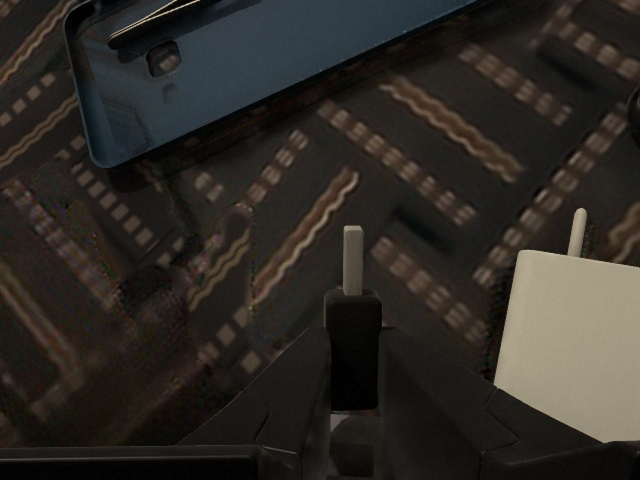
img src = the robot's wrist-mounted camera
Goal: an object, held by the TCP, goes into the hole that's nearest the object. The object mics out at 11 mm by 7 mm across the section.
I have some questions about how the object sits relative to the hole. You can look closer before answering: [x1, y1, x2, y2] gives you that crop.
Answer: [200, 160, 520, 480]
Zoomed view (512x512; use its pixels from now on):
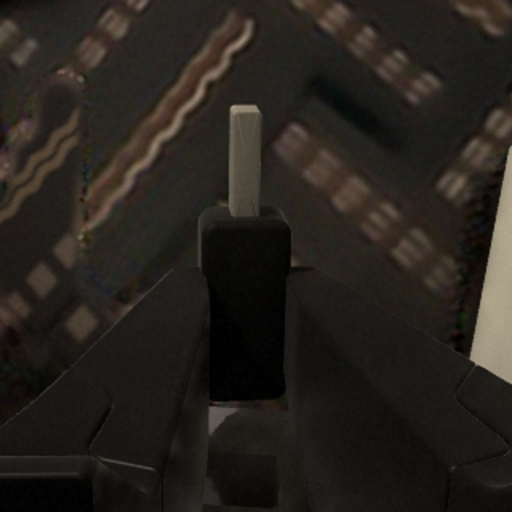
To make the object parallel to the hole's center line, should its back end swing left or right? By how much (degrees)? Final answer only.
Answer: 0°
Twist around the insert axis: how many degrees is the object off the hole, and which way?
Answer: 8°, counterclockwise
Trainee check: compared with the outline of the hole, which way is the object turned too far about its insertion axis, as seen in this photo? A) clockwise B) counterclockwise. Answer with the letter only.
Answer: B
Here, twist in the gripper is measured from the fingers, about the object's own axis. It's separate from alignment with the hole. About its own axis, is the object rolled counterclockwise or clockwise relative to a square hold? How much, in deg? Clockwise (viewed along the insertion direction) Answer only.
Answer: Counterclockwise, 2°
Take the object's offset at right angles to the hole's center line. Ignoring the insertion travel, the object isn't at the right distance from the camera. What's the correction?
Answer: Bring it closer to the camera.
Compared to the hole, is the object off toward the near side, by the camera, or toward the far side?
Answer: Toward the far side, 9.7 mm.
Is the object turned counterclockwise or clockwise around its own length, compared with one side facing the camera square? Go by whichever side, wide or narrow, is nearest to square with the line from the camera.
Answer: Counterclockwise
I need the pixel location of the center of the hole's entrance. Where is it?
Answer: (220, 477)
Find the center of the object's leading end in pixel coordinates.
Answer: (241, 389)
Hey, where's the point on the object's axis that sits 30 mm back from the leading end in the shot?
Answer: (245, 165)
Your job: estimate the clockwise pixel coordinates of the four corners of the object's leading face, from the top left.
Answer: (197, 376), (278, 374), (287, 402), (201, 405)
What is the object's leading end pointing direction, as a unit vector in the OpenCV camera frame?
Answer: [0.00, 0.97, 0.23]
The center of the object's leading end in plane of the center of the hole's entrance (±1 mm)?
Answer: No
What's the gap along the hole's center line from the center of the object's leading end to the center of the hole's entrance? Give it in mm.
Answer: 6.2 mm
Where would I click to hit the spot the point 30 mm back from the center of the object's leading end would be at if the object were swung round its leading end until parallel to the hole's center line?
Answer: (246, 164)
